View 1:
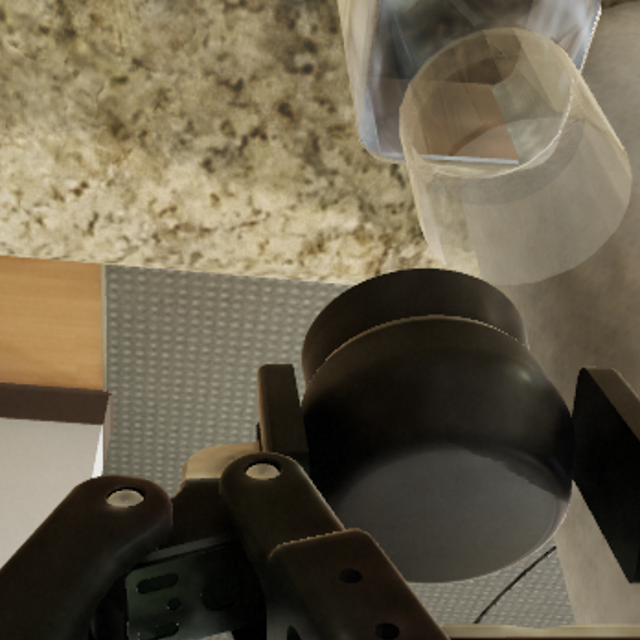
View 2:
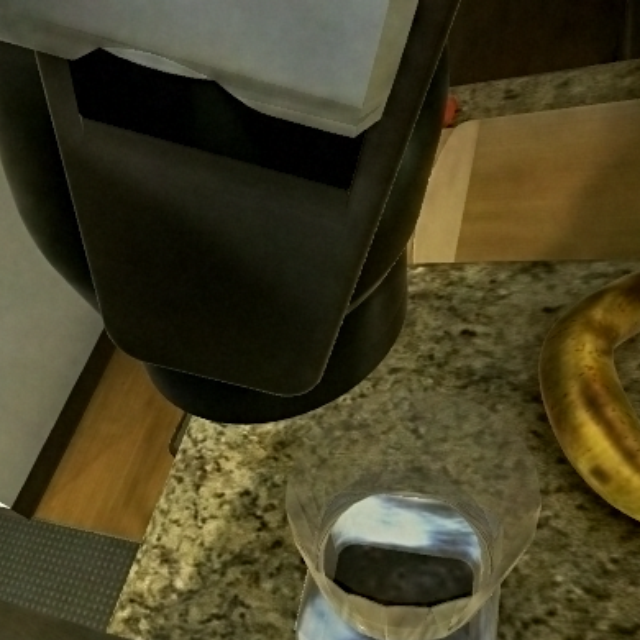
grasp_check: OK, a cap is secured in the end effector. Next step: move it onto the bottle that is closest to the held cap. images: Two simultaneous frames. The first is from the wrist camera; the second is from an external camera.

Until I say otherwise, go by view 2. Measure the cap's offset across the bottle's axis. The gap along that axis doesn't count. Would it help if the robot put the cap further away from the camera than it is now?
No

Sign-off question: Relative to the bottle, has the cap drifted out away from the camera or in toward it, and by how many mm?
Out away from the camera, 29 mm

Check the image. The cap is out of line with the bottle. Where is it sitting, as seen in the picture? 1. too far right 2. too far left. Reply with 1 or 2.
2
